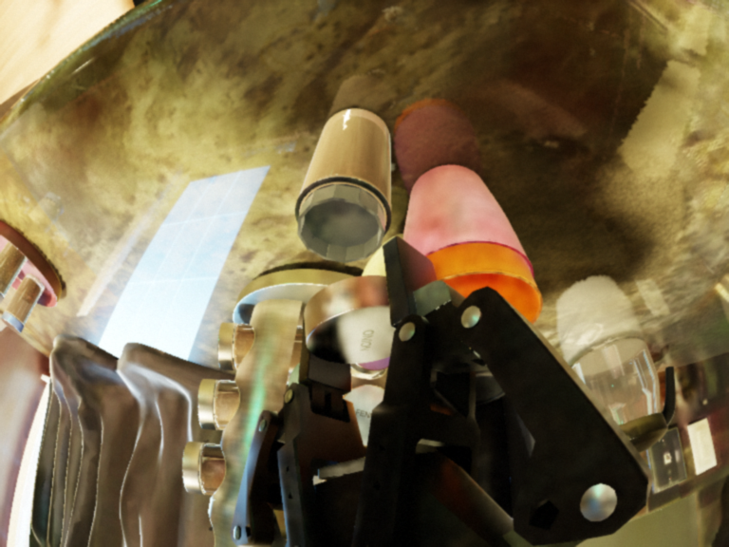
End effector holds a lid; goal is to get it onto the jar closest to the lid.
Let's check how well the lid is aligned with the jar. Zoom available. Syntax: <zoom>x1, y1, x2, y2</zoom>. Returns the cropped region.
<zoom>250, 140, 490, 380</zoom>
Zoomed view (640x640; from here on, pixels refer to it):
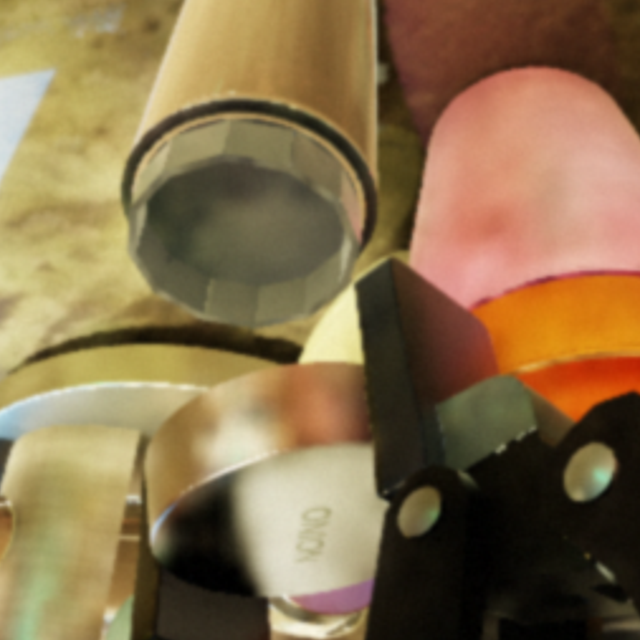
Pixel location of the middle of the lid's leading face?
x=297, y=456
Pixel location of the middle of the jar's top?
x=241, y=248
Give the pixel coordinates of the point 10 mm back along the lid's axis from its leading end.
x=308, y=517
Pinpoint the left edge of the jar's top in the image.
x=124, y=236
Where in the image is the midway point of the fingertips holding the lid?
x=303, y=380
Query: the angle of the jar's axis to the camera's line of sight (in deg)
43.4
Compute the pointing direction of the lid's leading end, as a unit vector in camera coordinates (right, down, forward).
[-0.16, -0.77, 0.62]
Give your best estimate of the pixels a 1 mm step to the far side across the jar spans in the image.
4.6
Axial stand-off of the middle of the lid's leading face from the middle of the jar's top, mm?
32.0 mm
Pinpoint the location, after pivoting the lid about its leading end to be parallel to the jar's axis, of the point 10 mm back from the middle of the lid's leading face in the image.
x=292, y=517
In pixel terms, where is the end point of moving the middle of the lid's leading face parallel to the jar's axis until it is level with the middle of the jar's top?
x=309, y=295
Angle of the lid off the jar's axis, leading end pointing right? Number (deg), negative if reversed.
-12.4
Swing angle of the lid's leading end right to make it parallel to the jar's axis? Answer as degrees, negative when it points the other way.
12.4
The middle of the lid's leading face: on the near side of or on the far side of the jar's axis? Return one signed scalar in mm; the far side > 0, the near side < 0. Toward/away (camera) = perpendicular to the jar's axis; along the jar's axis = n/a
8.8
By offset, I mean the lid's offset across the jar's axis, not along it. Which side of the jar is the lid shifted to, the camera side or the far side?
The far side, 8.8 mm.
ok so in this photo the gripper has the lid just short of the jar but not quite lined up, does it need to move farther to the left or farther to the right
farther to the left
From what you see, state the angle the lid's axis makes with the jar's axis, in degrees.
12.4
